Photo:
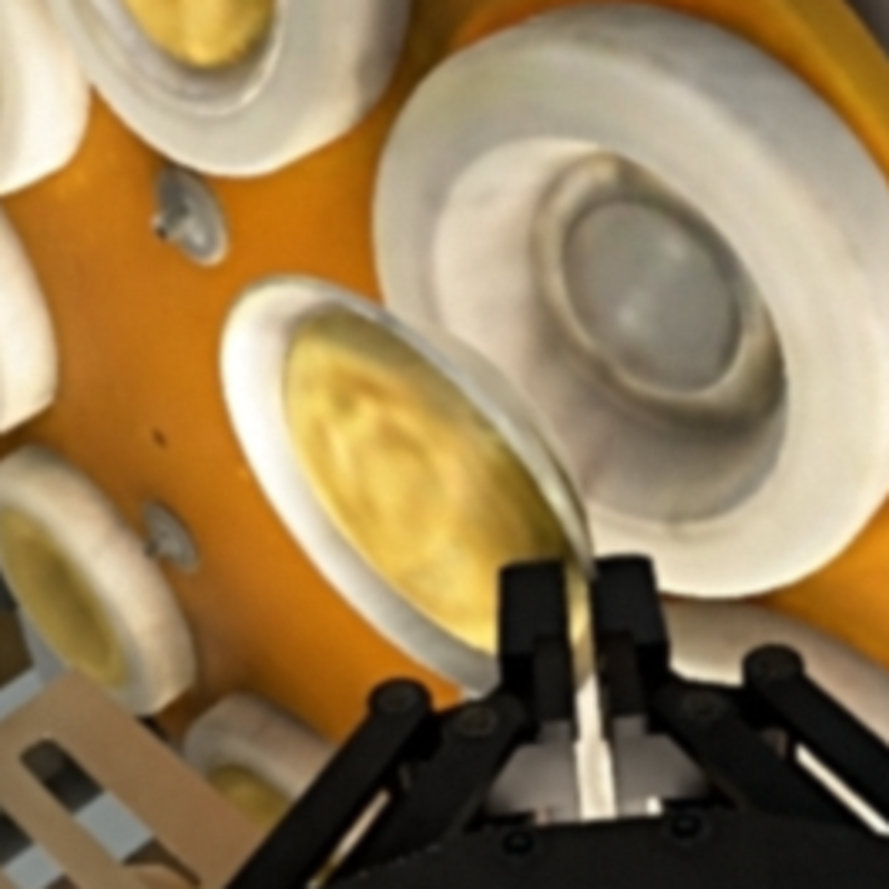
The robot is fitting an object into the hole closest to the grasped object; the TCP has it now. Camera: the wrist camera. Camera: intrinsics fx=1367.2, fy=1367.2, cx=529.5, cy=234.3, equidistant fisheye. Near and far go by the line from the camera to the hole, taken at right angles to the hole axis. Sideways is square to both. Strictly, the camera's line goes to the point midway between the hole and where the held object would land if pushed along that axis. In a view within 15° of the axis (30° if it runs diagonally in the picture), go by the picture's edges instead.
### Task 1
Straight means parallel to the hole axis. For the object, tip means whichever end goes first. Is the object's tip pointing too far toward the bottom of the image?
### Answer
No
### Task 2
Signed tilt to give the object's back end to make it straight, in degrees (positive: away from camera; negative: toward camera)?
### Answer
-5°
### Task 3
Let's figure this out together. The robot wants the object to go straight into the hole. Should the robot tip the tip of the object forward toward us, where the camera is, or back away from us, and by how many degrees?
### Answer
Back away from us, 5 degrees.
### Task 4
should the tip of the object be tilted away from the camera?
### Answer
yes
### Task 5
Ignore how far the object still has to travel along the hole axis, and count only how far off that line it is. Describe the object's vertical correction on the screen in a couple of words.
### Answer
Move it up
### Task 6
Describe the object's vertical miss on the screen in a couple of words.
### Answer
Too far down
